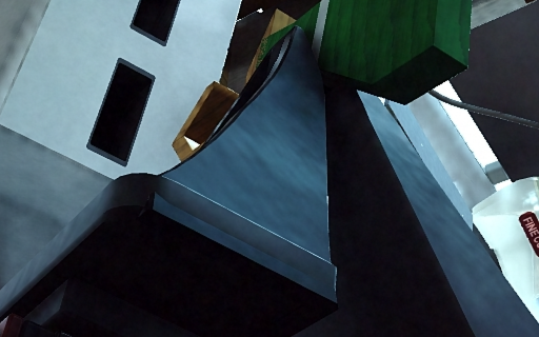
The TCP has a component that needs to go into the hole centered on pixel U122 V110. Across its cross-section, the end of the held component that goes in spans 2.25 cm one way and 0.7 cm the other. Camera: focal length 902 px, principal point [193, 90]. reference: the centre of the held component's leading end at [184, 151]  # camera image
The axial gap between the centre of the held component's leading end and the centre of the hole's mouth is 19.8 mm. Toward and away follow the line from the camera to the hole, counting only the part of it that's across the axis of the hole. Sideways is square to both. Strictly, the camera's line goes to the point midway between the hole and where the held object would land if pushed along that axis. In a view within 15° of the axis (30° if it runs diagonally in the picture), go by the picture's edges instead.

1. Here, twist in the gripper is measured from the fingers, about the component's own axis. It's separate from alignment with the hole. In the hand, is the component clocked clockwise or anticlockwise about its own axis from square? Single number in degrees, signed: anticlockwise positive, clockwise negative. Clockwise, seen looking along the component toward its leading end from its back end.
1
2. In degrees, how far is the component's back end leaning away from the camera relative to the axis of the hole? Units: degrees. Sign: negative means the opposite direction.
1
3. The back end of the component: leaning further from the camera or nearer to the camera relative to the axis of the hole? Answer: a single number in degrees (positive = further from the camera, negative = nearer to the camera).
1
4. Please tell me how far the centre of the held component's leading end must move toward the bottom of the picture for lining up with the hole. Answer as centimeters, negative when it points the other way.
-1.7
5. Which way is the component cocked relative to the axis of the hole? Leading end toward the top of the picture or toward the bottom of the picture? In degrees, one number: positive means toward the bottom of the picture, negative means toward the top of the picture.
-1
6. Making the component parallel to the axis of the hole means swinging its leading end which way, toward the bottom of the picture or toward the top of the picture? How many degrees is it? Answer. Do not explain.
1° down
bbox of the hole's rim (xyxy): [89, 62, 152, 161]
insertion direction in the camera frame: [-0.48, 0.42, 0.77]
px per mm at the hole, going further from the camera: 3.3
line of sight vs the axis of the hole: 35°
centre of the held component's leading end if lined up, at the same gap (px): [158, 76]
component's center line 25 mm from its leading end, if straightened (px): [242, 106]
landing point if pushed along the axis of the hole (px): [145, 181]
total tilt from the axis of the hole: 2°
